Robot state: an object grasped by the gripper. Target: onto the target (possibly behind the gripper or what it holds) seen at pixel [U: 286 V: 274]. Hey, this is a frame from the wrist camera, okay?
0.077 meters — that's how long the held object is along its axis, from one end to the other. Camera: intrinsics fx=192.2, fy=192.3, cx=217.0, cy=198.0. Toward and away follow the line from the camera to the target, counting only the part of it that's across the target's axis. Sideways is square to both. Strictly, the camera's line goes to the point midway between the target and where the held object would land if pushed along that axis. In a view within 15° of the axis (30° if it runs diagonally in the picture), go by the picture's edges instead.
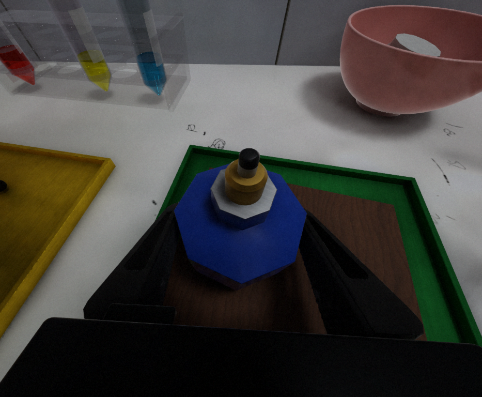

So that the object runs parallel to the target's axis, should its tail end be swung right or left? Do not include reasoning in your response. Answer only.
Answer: Left
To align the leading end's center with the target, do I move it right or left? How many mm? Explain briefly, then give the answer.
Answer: Leading end at (235, 234), target at (286, 274)
Gap along the axis ≈ 8.2 mm
Pushed straight on, it lands at (234, 238)
Its miss has a component of 62.5 px left
Scale that way ≈ 1.57 px/mm
Offset = 62.5 / 1.57 = 39.8 mm
Answer: 39.8 mm right
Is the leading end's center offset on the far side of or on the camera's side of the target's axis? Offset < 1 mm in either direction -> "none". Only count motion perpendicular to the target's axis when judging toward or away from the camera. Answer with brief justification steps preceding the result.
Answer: Leading end at (235, 234), target at (286, 274)
Gap along the axis ≈ 8.2 mm
Pushed straight on, it lands at (234, 238)
Its miss has a component of 4.3 px away from the camera
Scale that way ≈ 1.41 px/mm
Offset = 4.3 / 1.41 = 3.0 mm
Answer: Far side
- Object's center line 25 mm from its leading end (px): (238, 218)
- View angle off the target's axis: 21 degrees
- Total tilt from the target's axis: 3 degrees
